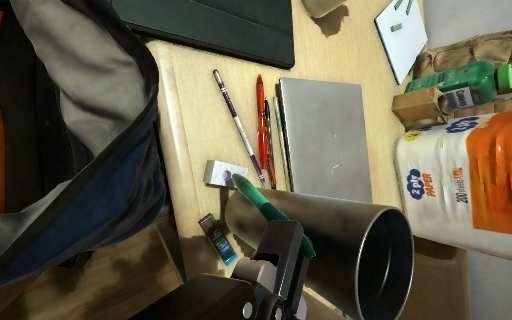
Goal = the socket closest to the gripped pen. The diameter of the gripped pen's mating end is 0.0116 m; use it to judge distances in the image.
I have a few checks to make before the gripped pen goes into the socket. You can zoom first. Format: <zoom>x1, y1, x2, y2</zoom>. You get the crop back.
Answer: <zoom>180, 130, 280, 230</zoom>
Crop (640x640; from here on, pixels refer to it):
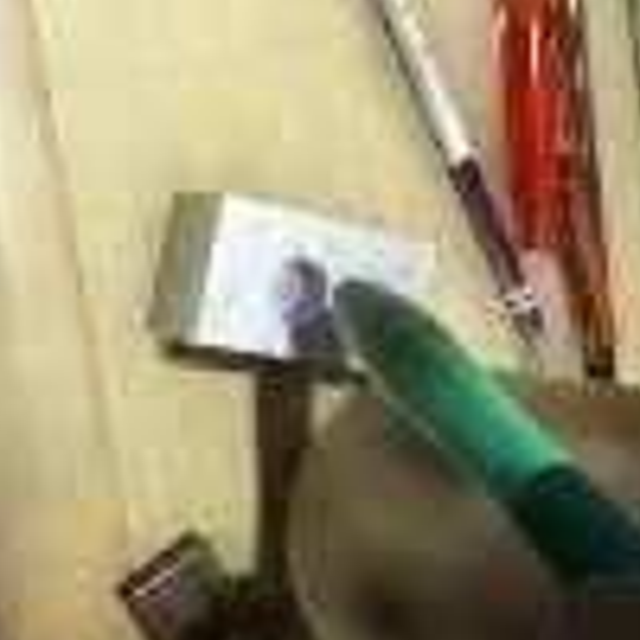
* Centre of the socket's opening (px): (300, 290)
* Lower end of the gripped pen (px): (350, 294)
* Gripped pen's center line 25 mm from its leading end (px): (392, 337)
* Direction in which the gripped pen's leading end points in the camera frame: [-0.37, -0.21, 0.91]
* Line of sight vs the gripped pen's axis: 23 deg
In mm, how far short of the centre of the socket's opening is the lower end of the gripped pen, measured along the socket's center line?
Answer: Hard to tell from this far: about 4 to 29 mm. A closer look would settle it.
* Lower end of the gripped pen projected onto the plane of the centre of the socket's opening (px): (301, 288)
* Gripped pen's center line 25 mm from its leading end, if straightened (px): (419, 301)
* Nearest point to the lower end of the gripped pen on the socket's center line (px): (349, 295)
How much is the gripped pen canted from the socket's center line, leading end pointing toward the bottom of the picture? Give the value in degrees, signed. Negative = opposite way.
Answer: -14
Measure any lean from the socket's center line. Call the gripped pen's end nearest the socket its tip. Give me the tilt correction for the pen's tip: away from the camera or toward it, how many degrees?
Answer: Toward the camera, 9°
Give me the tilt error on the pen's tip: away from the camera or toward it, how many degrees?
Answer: Away from the camera, 9°
